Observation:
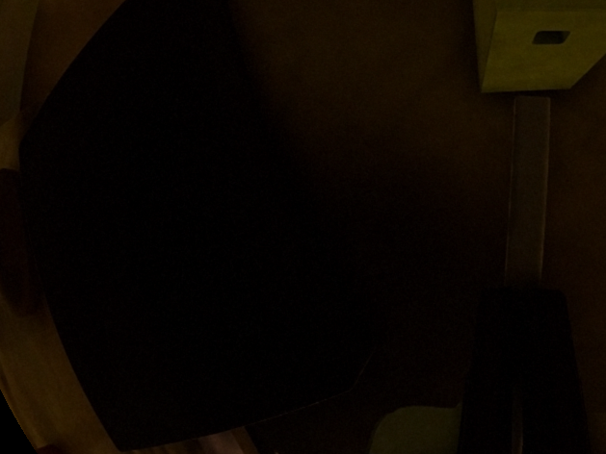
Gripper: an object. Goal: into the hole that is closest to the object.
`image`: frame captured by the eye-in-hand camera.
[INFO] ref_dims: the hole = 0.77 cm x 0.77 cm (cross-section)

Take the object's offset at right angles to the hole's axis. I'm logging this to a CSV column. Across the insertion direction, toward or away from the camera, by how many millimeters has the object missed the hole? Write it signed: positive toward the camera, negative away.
3
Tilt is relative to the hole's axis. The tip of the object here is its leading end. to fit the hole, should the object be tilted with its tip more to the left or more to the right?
left
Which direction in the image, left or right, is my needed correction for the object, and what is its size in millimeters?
Right, 6 mm
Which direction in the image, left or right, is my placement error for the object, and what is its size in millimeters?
Left, 6 mm
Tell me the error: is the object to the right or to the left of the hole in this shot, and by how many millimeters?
To the left, 6 millimeters
